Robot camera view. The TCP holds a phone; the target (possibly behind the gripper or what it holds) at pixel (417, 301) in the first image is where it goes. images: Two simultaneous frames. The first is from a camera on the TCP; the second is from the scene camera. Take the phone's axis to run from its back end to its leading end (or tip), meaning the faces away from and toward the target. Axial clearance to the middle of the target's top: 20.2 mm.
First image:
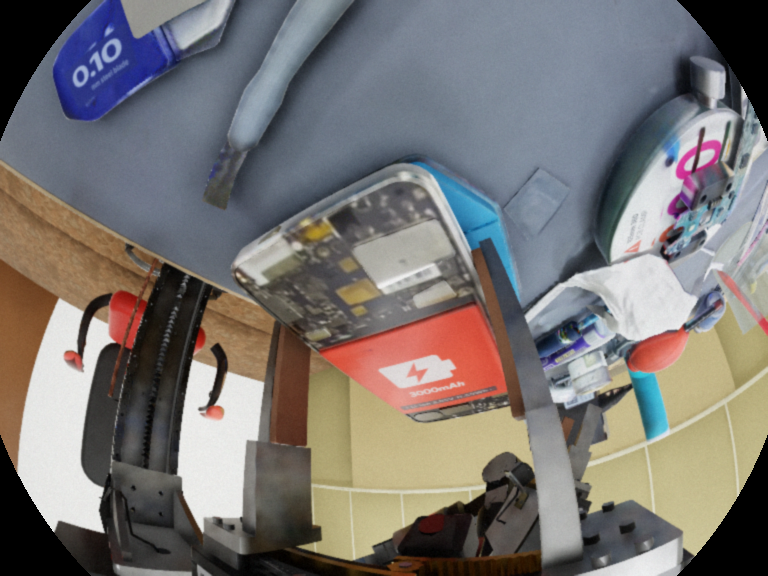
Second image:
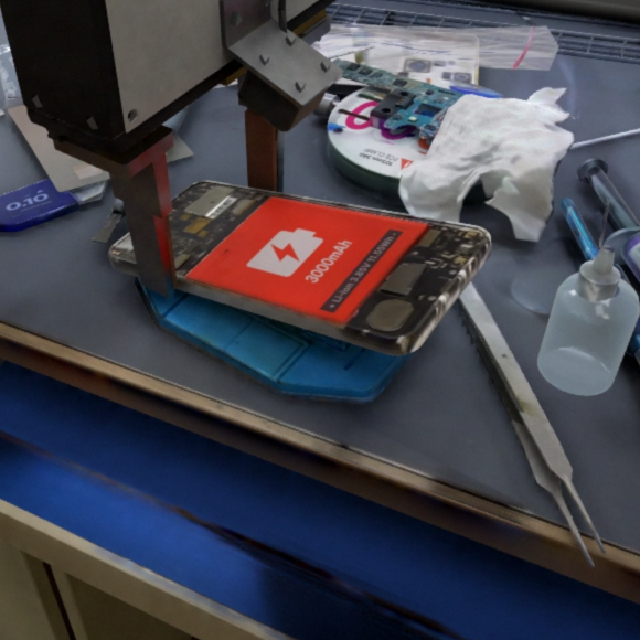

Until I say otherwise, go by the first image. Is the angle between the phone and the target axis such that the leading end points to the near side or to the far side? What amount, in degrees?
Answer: Far side, 11 degrees

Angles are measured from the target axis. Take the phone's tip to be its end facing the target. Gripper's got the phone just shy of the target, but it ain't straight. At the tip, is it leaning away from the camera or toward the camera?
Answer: Away

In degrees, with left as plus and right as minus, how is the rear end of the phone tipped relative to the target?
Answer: +5°

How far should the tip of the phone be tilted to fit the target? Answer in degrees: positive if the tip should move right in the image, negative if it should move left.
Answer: -5°

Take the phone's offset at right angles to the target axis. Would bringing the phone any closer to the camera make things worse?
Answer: No

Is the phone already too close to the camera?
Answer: No
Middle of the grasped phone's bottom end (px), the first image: (422, 346)
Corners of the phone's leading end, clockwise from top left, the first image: (231, 256), (424, 141), (526, 389), (418, 413)
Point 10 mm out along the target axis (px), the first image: (419, 320)
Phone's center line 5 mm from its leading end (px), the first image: (422, 356)
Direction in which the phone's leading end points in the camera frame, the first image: [0.06, -0.71, 0.71]
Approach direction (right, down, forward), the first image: [-0.06, -0.82, 0.57]
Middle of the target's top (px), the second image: (278, 286)
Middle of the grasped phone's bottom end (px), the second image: (284, 258)
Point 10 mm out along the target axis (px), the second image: (278, 270)
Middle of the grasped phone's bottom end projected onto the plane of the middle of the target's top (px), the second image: (284, 293)
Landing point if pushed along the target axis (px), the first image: (416, 306)

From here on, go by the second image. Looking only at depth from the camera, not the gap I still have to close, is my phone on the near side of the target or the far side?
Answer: It's on the near side.

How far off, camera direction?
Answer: 3.9 mm too close to the camera.
